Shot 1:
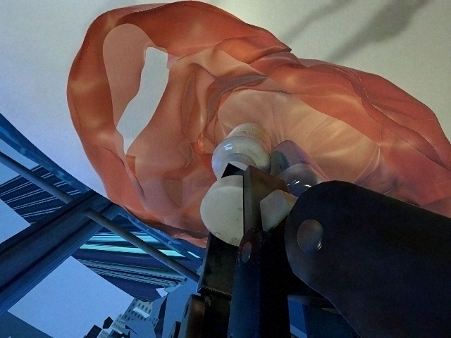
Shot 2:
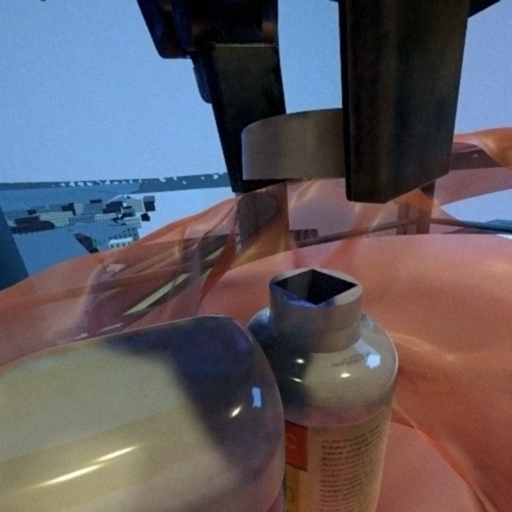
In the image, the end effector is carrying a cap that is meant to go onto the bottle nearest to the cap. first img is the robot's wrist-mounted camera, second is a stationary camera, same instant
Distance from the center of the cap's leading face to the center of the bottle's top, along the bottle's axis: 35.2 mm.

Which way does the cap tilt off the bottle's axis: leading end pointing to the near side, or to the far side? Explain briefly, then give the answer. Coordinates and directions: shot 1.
If it were straight, the cap would be seen about 42° from end-on
It's seen about 41° from end-on
Its rear end leans 42 - 41 = 1° to the near side, so its leading end points to the far side
Answer: Far side
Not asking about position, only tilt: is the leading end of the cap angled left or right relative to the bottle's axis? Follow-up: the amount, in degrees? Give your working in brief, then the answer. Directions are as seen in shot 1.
Leading end at (239, 205)
10 mm back along its center line: (235, 218)
If it were straight, that would be at (236, 218)
The difference has a component of 0.6 px left
At about 1.97 px/mm, that's 0.6 / 1.97 = 0.3 mm
Its rear end leans asin(0.3 / 10) = 2° that way, so its leading end points right
Answer: Right, 2°
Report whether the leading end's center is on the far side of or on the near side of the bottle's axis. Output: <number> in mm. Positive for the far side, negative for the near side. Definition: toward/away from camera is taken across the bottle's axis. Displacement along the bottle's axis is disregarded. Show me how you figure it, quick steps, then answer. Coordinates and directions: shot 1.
Shot 1: leading end at (239, 205), bottle at (235, 178)
Shot 2: leading end at (318, 177), bottle at (313, 284)
Let g be the gap along the axis, d the offset away from shot 1's camera, and s the offset to the right in shot 1
s ≈ 8.5 mm
In shot 1 it looks 13.4 mm out along the axis: 0.55 g + 0.84 d - 0.05 s = 13.4
In shot 2 it looks 27.5 mm out along the axis: 0.91 g + 0.22 d - 0.35 s = 27.5
Solving: g = 35.1 mm, d = -6.5 mm
Answer: -6.5
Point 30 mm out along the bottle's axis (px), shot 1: (225, 203)
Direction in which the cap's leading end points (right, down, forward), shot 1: [0.28, -0.42, 0.86]
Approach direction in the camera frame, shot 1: [0.26, -0.45, 0.85]
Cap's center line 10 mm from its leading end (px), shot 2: (321, 135)
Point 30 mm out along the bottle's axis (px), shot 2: (314, 195)
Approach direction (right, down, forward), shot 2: [0.06, 0.95, 0.31]
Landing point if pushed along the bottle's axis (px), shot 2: (316, 298)
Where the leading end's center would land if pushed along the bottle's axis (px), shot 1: (247, 175)
